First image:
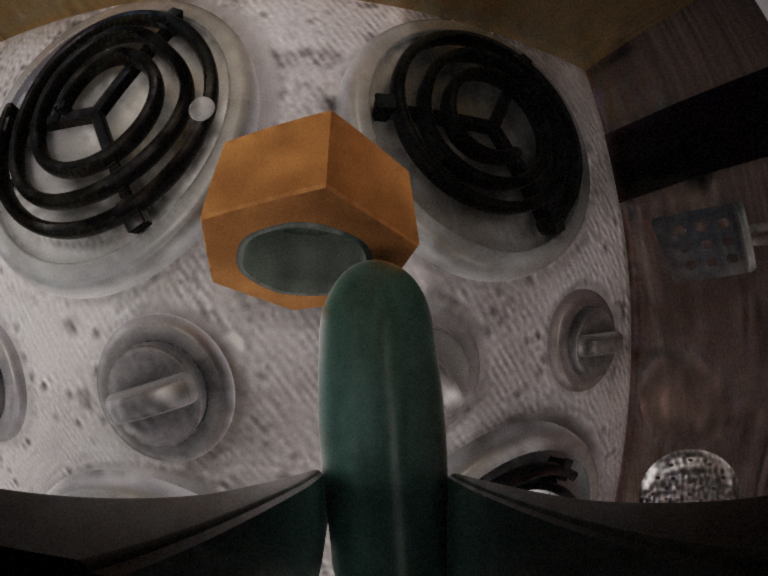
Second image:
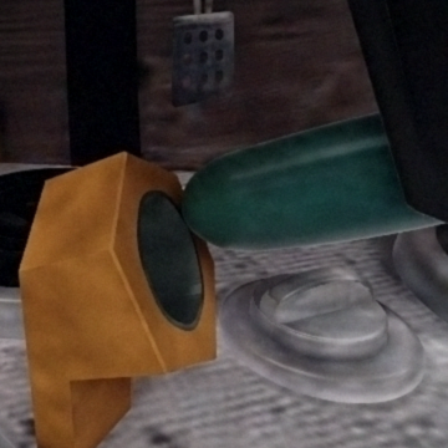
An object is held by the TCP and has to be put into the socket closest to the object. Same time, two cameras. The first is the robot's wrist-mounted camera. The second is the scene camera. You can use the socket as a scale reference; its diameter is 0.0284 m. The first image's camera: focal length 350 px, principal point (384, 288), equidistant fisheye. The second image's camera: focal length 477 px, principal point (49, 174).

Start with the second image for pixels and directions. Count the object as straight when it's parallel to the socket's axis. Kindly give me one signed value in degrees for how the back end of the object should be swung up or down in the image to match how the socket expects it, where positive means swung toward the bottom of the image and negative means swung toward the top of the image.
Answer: -3°
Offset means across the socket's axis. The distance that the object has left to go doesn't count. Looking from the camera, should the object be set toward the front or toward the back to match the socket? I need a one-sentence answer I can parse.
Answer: It should be set toward the front.
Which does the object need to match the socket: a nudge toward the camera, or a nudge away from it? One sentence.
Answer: It needs a nudge toward the camera.
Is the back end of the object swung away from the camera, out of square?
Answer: Yes
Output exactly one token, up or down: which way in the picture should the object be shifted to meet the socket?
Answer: down
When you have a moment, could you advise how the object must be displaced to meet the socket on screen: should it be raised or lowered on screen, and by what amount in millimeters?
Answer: Lowered, 9.2 mm
